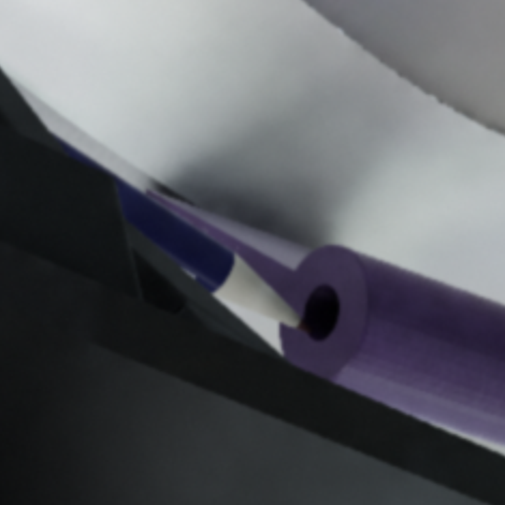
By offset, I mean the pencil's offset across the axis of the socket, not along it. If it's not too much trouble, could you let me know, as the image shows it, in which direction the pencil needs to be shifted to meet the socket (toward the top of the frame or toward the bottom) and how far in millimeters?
Toward the top of the frame, 3.3 mm

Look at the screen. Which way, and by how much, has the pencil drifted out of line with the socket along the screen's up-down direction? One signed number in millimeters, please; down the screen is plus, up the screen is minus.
+3.3 mm

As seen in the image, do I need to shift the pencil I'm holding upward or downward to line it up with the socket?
upward

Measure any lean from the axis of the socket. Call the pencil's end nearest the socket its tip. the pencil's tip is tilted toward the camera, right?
yes

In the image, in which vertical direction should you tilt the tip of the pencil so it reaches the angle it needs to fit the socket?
Up

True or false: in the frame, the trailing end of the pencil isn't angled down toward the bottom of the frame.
True

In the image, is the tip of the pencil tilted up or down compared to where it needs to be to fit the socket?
down
